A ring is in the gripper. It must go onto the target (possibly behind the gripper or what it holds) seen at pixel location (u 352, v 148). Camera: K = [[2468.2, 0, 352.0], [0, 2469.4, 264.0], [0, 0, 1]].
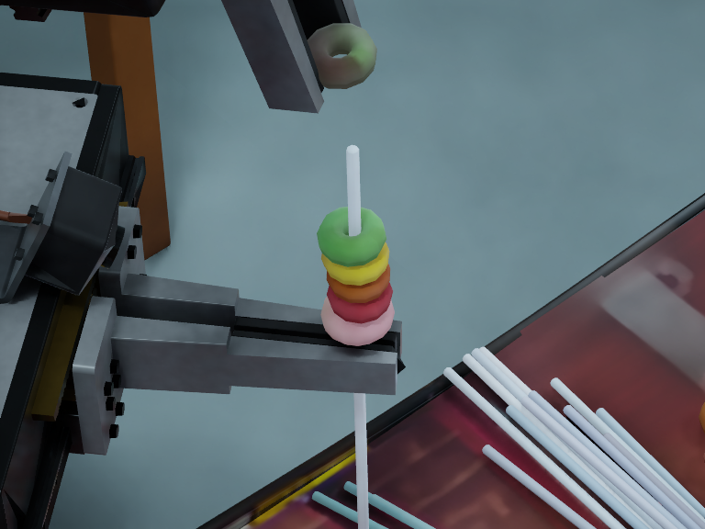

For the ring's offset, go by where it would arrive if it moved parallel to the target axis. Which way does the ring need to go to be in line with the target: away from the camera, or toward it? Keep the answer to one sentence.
It needs to go away from the camera.
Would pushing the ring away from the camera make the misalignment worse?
No
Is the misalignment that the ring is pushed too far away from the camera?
No
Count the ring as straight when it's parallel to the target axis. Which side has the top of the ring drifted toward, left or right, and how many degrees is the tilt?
Left, 5°
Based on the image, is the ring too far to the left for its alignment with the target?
Yes
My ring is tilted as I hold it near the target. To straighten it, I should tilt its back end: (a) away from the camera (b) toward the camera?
a
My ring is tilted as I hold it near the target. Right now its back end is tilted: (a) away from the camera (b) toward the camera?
b
